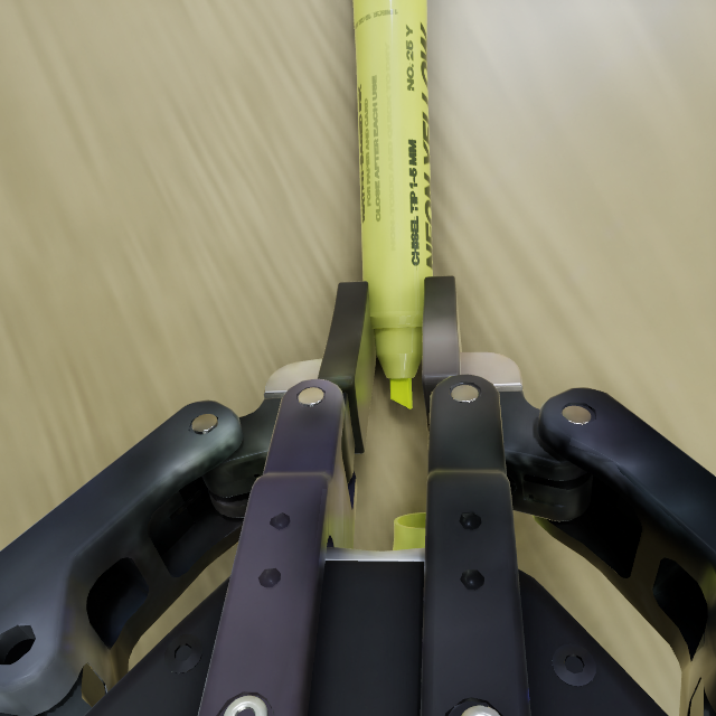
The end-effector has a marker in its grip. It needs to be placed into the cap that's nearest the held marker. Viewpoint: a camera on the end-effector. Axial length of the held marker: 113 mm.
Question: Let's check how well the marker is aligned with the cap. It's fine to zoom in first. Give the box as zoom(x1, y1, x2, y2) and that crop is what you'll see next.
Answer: zoom(250, 210, 610, 570)
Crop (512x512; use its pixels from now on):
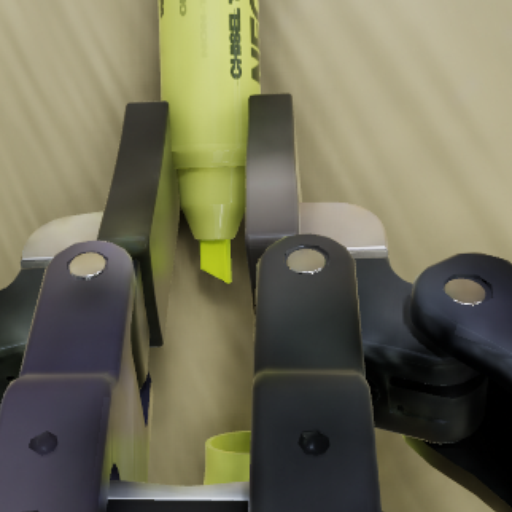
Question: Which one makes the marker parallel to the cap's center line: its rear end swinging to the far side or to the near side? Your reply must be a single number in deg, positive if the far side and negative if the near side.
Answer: 0
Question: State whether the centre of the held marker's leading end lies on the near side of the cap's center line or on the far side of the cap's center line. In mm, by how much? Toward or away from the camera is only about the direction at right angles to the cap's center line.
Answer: 2 mm to the far side
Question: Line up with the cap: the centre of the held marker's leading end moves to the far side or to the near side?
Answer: near side
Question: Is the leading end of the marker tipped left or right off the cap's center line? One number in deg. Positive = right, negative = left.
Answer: -1
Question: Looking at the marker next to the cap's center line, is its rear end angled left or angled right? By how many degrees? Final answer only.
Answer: 1 degree right
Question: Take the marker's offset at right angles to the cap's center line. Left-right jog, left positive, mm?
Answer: -3 mm
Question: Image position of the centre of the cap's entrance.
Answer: (248, 441)
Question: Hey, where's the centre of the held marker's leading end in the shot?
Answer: (221, 282)
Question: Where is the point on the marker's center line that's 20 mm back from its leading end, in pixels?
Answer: (218, 165)
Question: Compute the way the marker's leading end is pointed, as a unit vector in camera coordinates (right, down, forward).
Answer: [0.03, 1.00, 0.02]
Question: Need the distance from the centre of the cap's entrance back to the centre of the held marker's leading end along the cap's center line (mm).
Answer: 27
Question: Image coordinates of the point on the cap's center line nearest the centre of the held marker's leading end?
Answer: (241, 283)
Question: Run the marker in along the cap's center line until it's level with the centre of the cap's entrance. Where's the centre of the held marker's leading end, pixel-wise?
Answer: (229, 438)
